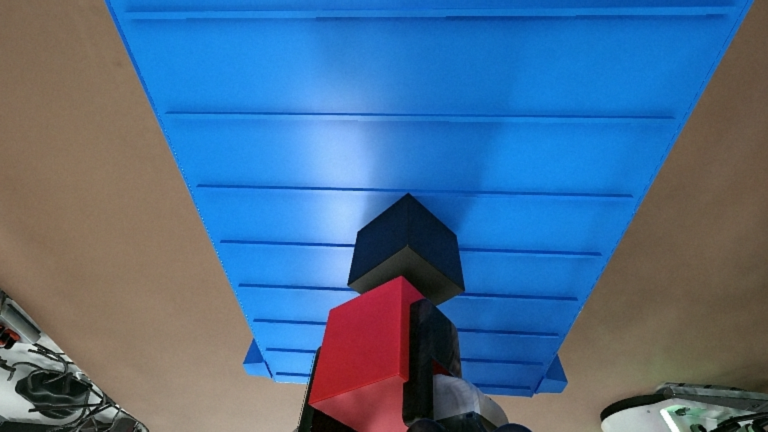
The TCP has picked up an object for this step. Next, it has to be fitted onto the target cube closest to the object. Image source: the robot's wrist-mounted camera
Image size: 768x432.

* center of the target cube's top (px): (405, 288)
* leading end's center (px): (392, 317)
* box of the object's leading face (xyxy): [329, 274, 455, 351]
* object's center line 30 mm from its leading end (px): (388, 396)
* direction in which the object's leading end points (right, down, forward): [0.06, -0.61, 0.79]
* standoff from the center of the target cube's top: 12.7 mm
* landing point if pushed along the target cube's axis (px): (393, 291)
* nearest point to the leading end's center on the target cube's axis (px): (405, 314)
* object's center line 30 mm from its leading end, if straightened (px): (388, 396)
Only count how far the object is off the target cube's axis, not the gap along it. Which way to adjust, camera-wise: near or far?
Near.
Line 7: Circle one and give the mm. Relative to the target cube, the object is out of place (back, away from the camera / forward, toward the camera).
Back, away from the camera, 2.5 mm
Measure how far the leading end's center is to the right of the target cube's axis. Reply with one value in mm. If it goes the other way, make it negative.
-4.9
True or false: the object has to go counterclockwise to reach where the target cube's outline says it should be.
True.
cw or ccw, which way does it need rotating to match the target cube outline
ccw
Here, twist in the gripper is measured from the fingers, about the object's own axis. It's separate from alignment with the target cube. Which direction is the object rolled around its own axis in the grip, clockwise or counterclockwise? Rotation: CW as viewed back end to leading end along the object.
clockwise
